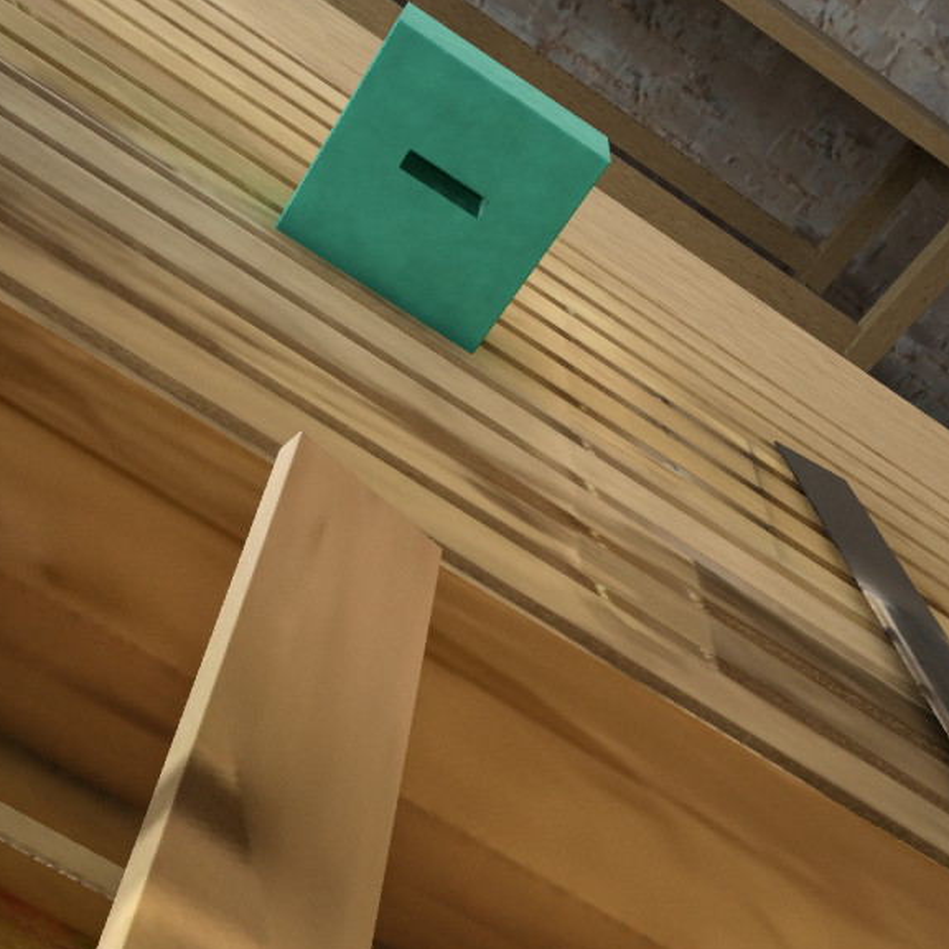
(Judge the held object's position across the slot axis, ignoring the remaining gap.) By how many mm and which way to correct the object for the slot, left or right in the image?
5.2 mm left

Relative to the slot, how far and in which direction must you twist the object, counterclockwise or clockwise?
Twist it 11° counterclockwise.

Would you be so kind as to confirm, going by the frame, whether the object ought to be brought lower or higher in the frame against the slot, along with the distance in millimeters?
Lower, 18.5 mm

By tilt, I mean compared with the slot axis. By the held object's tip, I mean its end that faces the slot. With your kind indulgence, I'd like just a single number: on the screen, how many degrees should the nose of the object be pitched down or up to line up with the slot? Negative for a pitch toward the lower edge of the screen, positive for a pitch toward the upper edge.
-9°

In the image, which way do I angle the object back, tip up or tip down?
Tip down

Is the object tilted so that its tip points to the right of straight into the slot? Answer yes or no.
yes

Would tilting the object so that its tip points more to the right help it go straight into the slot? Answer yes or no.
no
